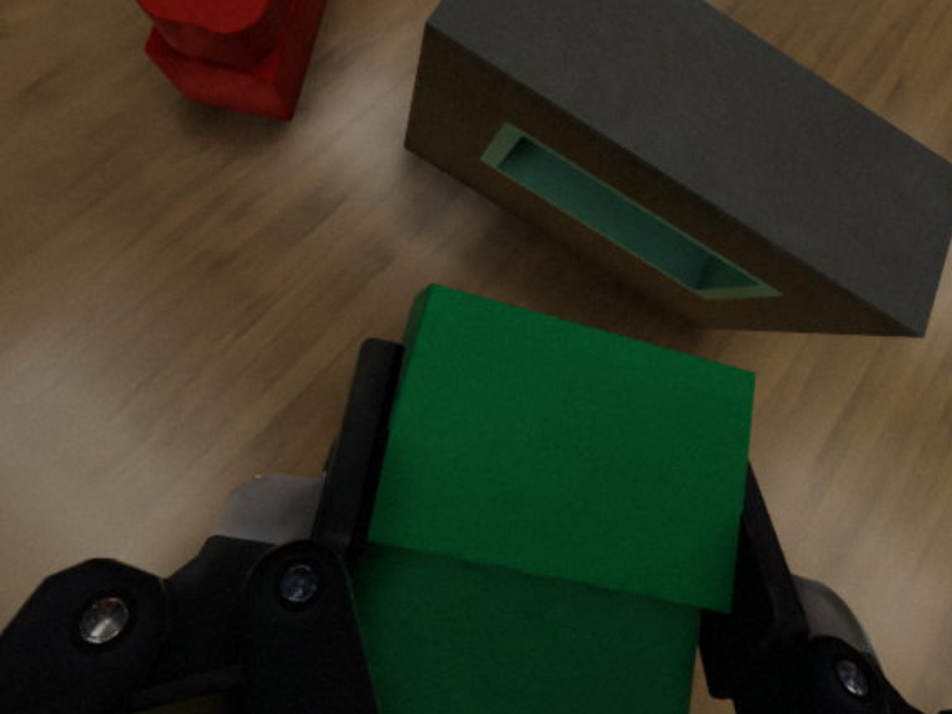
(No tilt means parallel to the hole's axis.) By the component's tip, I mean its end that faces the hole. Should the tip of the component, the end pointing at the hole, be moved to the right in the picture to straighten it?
Yes
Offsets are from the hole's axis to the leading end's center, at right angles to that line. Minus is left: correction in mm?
-2.3 mm
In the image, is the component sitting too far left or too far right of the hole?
Right
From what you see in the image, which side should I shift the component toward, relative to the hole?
The left
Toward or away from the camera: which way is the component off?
Toward the camera
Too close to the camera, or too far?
Too close.
